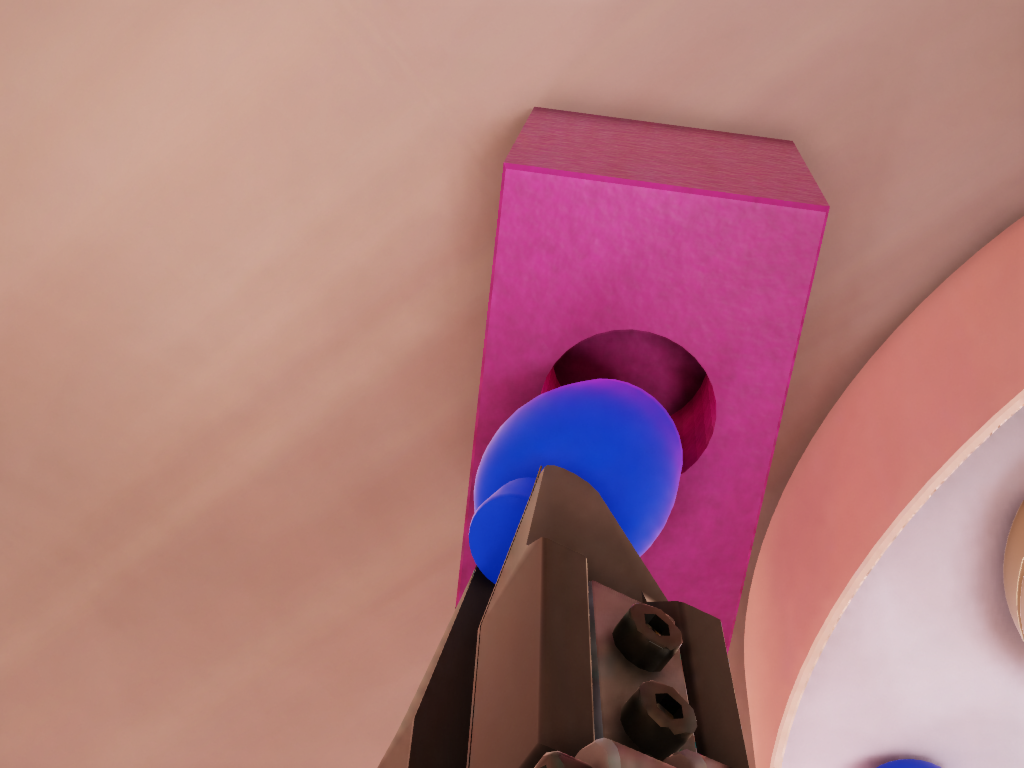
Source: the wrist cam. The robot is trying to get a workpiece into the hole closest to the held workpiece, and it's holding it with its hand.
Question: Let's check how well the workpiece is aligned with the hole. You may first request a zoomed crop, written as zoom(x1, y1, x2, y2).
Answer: zoom(400, 240, 760, 600)
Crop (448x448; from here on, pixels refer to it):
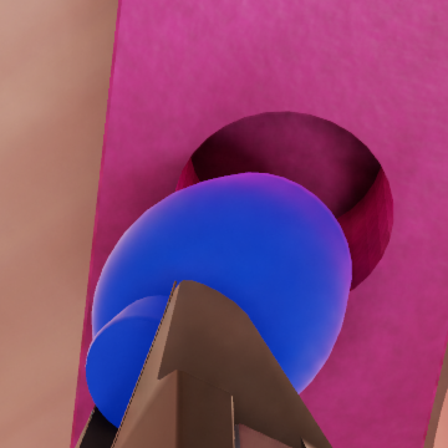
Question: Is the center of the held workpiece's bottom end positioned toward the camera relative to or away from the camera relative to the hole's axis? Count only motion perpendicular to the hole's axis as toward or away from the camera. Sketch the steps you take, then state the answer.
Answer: Leading end at (262, 260), hole at (282, 214)
Gap along the axis ≈ 5.0 mm
Pushed straight in, it lands at (264, 243)
Its miss has a component of 30.2 px away from the camera
Scale that way ≈ 7.11 px/mm
Offset = 30.2 / 7.11 = 4.2 mm
Answer: away
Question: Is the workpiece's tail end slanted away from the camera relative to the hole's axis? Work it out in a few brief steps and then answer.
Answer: Leading end at (262, 260)
10 mm back along its center line: (238, 285)
If it were straight, that would be at (259, 297)
The difference has a component of 9.5 px toward the camera
At about 7.49 px/mm, that's 9.5 / 7.49 = 1.3 mm
Its tail end leans asin(1.3 / 10) = 7° that way, so its leading end points away from the camera
Answer: no
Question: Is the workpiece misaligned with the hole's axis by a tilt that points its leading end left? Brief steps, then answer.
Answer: Leading end at (262, 260)
10 mm back along its center line: (238, 285)
If it were straight, that would be at (259, 297)
The difference has a component of 22.4 px left
At about 8.46 px/mm, that's 22.4 / 8.46 = 2.6 mm
Its tail end leans asin(2.6 / 10) = 15° that way, so its leading end points right
Answer: no
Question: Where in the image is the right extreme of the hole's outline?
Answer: (393, 221)
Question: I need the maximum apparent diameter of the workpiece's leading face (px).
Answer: 187 px
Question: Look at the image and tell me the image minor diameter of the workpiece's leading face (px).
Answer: 169 px
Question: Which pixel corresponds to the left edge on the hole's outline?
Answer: (173, 207)
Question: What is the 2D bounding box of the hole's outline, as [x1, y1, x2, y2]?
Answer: [173, 111, 393, 311]
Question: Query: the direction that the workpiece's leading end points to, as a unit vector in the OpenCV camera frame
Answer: [0.37, -0.24, 0.90]
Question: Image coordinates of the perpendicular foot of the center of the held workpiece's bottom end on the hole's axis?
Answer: (281, 230)
